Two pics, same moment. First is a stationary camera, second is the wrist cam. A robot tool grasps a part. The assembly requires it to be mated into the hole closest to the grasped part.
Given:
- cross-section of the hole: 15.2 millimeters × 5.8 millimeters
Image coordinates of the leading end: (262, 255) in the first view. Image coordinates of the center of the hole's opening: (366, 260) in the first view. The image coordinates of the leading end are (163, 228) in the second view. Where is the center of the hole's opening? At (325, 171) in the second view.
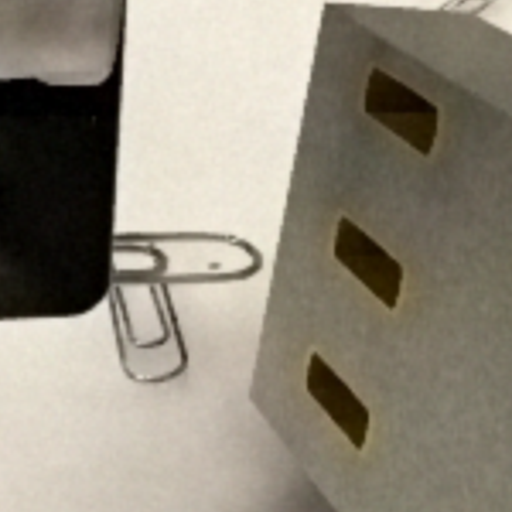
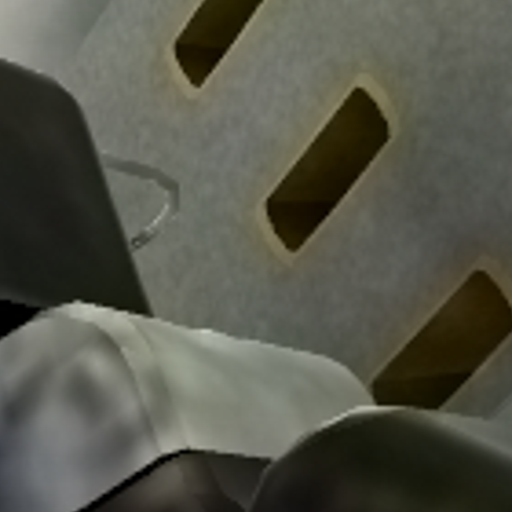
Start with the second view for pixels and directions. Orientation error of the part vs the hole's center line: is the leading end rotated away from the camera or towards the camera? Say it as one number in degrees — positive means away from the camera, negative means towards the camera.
+6
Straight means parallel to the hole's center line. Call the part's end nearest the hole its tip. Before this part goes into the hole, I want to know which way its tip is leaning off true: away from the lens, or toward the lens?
Away from the lens
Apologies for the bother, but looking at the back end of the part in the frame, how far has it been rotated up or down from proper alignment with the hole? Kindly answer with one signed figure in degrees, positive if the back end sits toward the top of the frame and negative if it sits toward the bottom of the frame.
+10°
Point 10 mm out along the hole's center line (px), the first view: (291, 264)
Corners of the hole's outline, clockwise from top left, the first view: (341, 211), (404, 267), (394, 313), (332, 254)
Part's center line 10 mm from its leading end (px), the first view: (169, 257)
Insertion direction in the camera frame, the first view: [0.85, -0.01, 0.53]
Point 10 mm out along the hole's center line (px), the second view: (231, 169)
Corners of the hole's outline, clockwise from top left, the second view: (360, 79), (396, 132), (290, 260), (260, 207)
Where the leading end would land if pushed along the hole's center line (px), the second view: (320, 229)
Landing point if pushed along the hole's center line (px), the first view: (386, 249)
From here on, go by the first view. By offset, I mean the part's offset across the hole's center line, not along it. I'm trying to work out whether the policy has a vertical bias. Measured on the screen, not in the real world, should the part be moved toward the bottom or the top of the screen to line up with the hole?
Bottom
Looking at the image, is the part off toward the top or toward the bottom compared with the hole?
It's off toward the top of the image.
